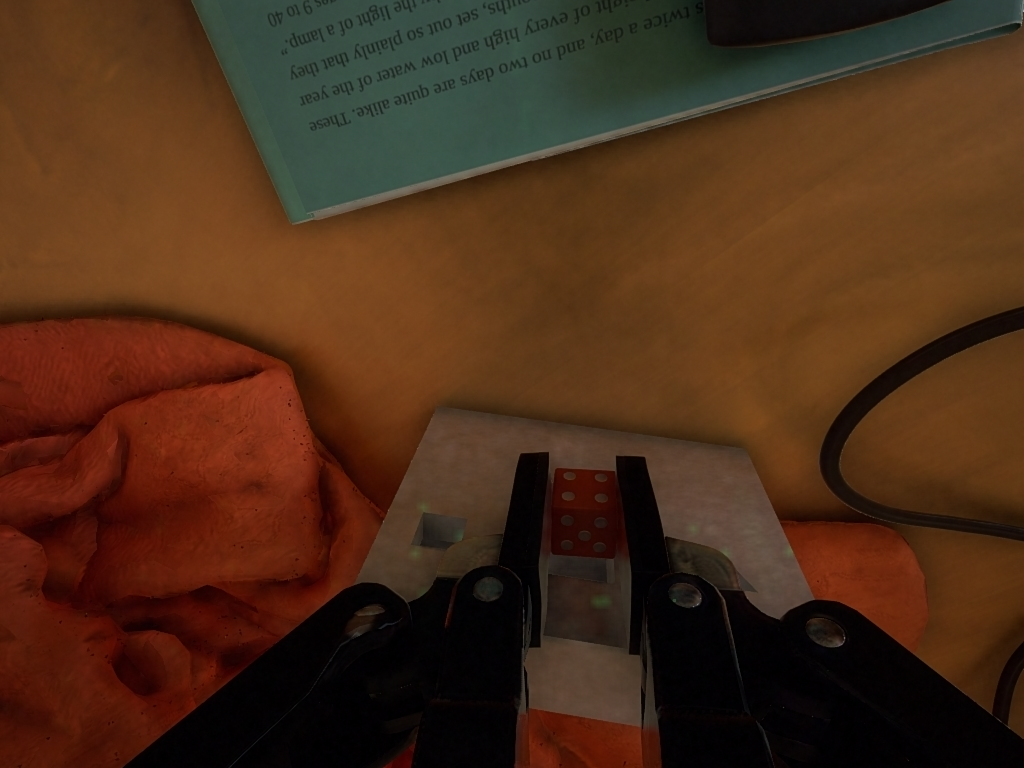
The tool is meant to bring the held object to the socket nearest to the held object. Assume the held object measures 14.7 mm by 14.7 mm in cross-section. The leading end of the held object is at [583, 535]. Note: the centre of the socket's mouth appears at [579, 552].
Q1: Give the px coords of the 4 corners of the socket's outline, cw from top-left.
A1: [548, 524], [611, 533], [615, 584], [544, 573]
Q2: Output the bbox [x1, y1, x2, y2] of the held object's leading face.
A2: [550, 513, 615, 561]
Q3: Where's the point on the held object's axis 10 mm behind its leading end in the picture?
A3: [584, 503]
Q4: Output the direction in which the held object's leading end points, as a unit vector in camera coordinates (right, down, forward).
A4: [0.04, 0.88, 0.47]
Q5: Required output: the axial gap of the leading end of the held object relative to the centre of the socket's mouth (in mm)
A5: 4 mm
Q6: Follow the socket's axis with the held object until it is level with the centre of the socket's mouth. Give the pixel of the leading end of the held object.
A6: [581, 547]
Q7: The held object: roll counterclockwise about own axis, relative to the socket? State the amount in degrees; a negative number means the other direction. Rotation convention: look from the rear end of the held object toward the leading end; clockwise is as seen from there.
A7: -1
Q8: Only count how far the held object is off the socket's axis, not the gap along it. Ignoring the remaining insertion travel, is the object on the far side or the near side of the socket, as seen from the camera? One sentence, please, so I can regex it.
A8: It is on the far side.
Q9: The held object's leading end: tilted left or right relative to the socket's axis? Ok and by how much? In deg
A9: Right, 7°
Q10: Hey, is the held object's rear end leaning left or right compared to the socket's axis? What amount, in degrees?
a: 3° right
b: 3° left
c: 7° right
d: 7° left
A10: d
